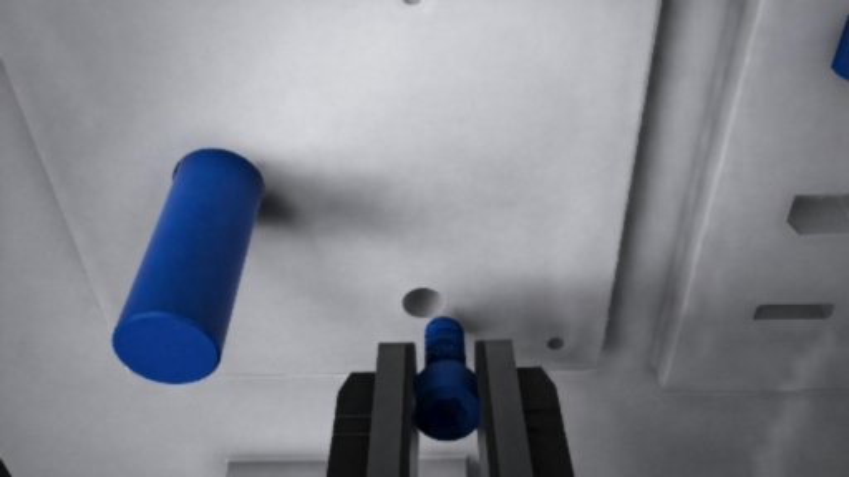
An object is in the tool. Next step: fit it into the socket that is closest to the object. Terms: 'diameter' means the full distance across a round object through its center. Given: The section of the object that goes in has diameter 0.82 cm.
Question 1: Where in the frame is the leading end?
(444, 332)
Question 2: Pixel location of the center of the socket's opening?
(423, 303)
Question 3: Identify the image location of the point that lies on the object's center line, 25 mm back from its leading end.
(446, 403)
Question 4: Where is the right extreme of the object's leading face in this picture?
(463, 331)
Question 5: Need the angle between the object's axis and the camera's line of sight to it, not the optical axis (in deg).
32°
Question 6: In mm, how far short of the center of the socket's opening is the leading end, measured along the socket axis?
4.4 mm
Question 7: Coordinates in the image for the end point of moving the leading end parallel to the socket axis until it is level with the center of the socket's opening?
(443, 317)
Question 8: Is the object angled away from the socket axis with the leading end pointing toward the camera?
No
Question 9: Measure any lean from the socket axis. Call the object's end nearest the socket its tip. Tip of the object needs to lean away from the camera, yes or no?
No
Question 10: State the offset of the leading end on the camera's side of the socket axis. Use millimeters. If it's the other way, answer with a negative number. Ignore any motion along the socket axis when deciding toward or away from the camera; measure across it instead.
-4.2
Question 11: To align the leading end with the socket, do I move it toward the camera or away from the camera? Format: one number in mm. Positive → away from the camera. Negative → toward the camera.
-4.2
